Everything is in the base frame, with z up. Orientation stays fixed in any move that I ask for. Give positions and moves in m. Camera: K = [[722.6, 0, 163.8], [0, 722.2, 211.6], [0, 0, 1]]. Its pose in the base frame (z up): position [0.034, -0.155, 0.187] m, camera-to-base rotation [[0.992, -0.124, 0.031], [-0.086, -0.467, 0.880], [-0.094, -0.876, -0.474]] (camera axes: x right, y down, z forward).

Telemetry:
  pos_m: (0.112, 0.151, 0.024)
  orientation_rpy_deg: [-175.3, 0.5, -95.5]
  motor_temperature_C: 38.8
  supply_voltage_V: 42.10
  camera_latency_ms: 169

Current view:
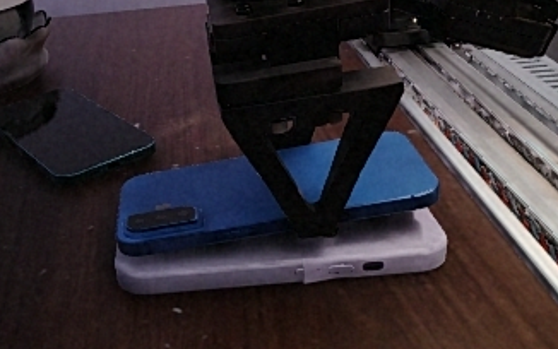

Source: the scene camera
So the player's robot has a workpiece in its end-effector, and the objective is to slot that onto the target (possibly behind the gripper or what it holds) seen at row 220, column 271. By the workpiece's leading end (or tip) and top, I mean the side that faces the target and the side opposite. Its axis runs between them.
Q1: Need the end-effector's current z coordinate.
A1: 0.024
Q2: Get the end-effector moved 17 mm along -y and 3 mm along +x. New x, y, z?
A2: (0.115, 0.134, 0.024)
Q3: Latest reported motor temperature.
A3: 38.8 C
